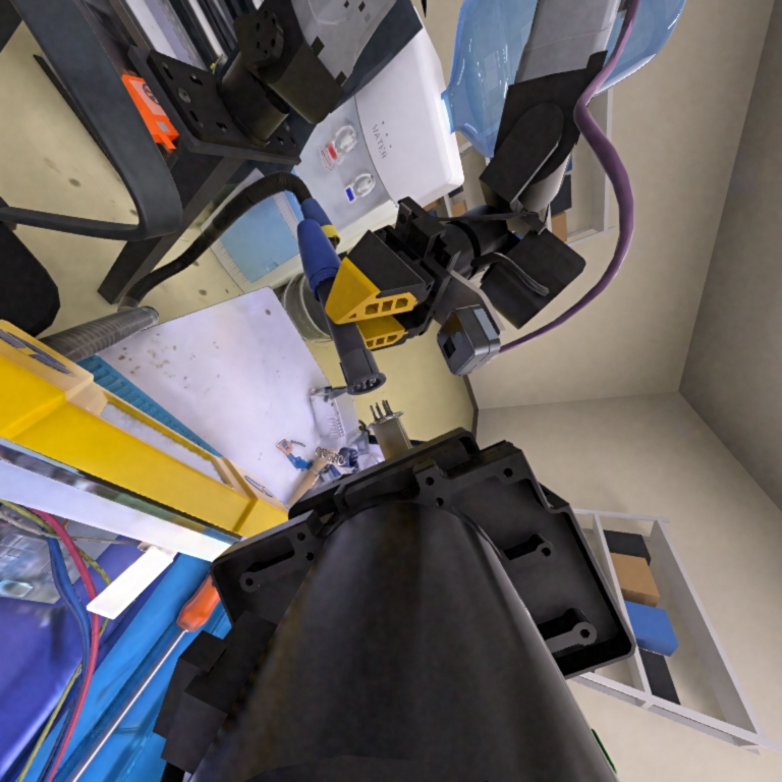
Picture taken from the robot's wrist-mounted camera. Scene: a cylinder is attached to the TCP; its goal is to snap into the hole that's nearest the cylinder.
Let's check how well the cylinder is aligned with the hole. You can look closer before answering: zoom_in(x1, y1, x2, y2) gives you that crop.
zoom_in(290, 340, 410, 460)
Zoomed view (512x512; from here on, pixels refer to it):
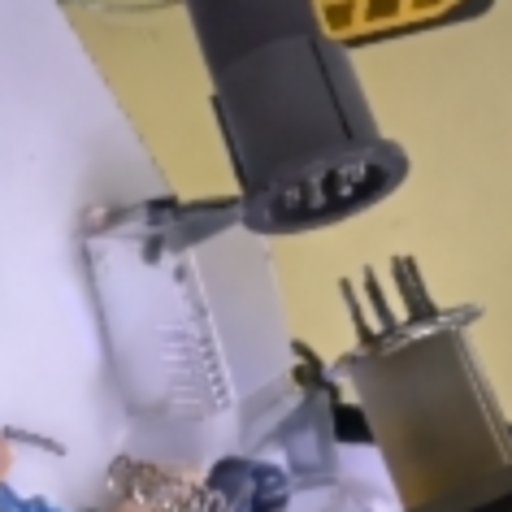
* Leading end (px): [373, 269]
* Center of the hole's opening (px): [327, 195]
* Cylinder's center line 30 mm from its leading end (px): [443, 437]
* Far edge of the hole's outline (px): [335, 214]
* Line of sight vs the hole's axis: 70°
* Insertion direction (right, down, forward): [-0.35, -0.89, 0.29]
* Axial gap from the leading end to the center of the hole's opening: 13.8 mm
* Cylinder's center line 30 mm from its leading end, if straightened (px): [437, 439]
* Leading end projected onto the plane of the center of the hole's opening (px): [346, 197]

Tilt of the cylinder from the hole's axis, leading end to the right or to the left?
Left

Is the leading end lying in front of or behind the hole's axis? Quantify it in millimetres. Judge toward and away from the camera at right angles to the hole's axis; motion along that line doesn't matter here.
Behind, 3.9 mm

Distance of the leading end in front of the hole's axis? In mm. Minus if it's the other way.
-3.9
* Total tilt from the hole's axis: 5°
